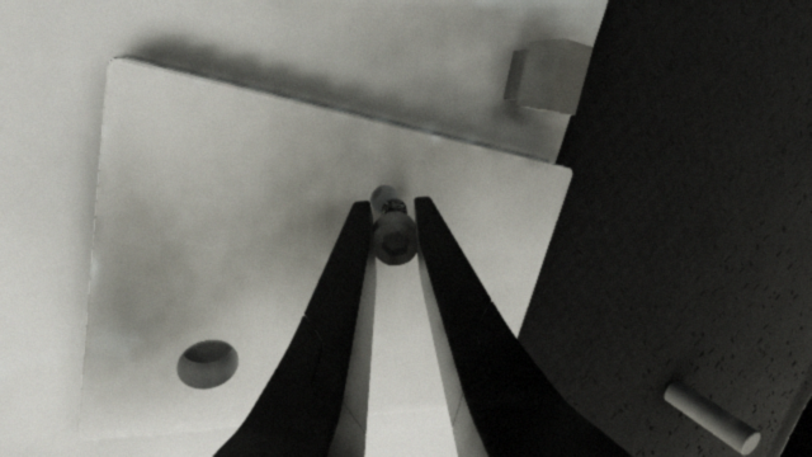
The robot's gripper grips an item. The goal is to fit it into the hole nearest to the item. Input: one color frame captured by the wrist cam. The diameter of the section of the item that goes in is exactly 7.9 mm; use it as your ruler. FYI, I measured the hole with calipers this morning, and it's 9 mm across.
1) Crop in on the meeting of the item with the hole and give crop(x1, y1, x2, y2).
crop(320, 110, 480, 270)
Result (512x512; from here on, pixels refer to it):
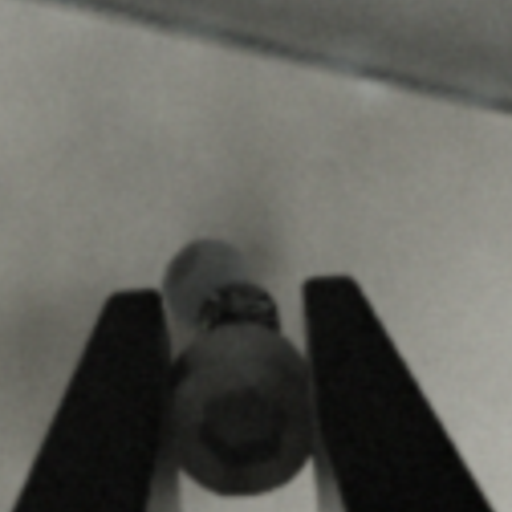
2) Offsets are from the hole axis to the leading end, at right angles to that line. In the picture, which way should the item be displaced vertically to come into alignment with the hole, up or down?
Up
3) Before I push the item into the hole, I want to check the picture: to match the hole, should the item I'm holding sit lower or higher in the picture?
higher
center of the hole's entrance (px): (207, 283)
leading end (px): (239, 319)
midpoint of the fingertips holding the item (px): (220, 318)
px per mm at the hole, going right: 9.5
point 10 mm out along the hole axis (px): (247, 311)
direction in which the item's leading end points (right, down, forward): [-0.03, -0.34, 0.94]
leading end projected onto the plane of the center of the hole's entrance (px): (225, 309)
